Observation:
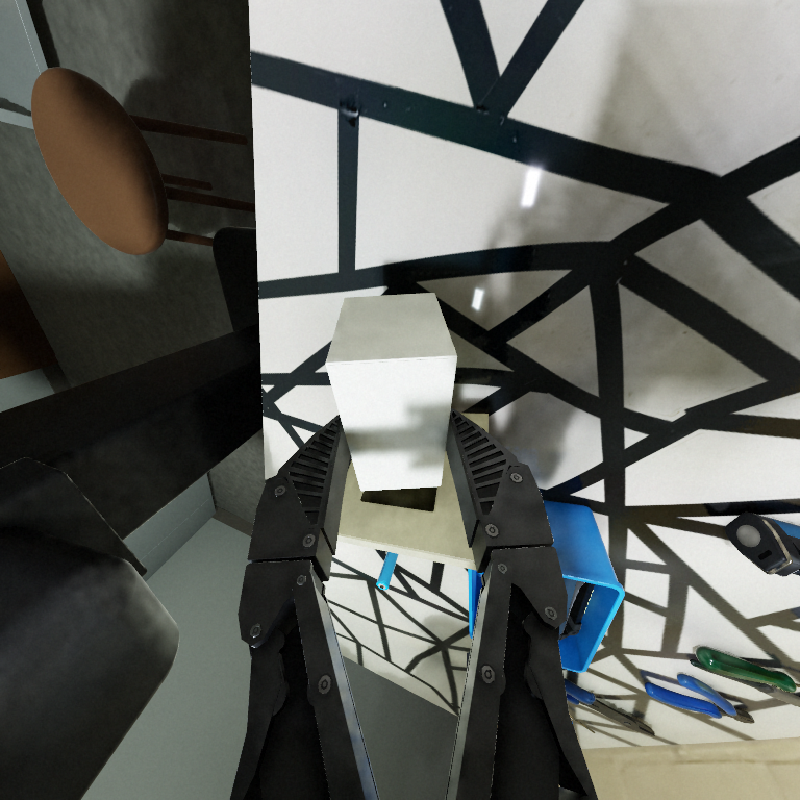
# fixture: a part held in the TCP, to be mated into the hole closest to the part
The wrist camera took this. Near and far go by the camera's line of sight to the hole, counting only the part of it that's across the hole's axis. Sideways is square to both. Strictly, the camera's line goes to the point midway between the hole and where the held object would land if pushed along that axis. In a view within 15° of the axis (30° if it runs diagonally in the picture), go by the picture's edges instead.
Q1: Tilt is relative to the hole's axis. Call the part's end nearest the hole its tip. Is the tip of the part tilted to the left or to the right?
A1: The tip is tilted to the left.

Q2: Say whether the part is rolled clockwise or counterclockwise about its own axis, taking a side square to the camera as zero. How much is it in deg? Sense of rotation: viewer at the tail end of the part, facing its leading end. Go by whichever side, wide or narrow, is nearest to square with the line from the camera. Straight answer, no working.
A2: 1.0° clockwise

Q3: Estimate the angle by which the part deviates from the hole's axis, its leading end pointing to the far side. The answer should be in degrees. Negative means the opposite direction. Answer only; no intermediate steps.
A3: -0.9

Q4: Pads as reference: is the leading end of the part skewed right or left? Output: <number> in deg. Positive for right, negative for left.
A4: 0.4

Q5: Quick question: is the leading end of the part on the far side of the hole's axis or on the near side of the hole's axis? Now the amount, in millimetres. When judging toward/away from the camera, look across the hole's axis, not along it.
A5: 2.5 mm to the far side

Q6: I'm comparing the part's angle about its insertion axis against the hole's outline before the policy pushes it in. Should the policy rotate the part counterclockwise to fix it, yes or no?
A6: No.
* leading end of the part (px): (398, 448)
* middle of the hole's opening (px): (405, 462)
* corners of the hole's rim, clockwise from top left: (383, 424), (445, 427), (433, 512), (360, 501)
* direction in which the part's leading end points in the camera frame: [0.04, 0.73, 0.68]
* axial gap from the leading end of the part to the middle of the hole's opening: 19.8 mm
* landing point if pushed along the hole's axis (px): (404, 459)
